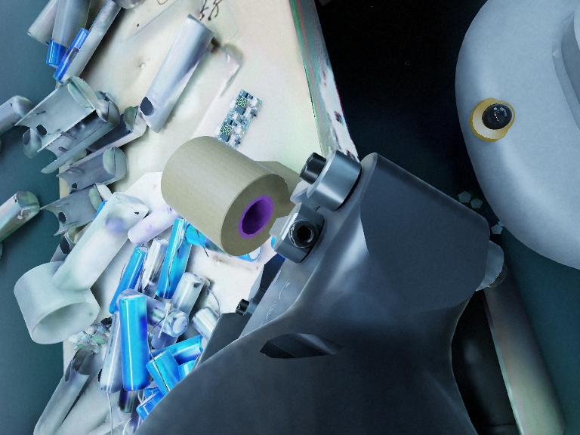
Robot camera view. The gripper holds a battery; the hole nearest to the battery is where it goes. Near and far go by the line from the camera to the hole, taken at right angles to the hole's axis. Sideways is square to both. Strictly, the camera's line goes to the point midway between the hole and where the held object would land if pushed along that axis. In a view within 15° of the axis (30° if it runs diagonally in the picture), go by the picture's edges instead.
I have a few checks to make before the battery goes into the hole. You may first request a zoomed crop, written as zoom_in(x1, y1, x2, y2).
zoom_in(220, 180, 320, 280)
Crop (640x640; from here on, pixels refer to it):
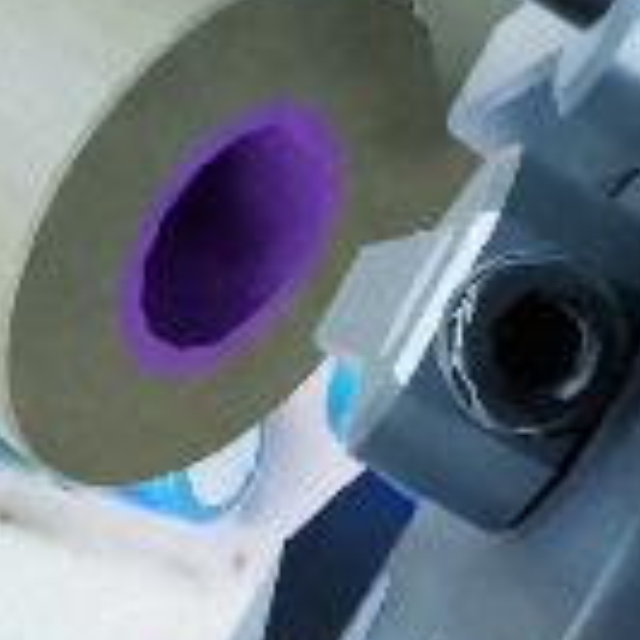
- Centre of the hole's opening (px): (238, 237)
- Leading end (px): (396, 343)
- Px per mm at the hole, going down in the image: 12.2
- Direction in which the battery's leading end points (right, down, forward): [-0.74, -0.53, 0.42]
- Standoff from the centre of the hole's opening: 16.2 mm
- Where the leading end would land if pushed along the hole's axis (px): (255, 245)
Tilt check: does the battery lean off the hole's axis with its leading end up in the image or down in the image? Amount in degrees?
Up, 1.5°
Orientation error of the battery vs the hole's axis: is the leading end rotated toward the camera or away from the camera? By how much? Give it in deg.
Toward, 3.7°
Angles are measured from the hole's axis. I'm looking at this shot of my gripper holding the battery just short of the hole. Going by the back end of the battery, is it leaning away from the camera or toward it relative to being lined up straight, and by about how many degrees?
Away from the camera, 3.7°
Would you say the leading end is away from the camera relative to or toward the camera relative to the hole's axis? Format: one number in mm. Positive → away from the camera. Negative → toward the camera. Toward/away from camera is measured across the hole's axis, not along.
2.7
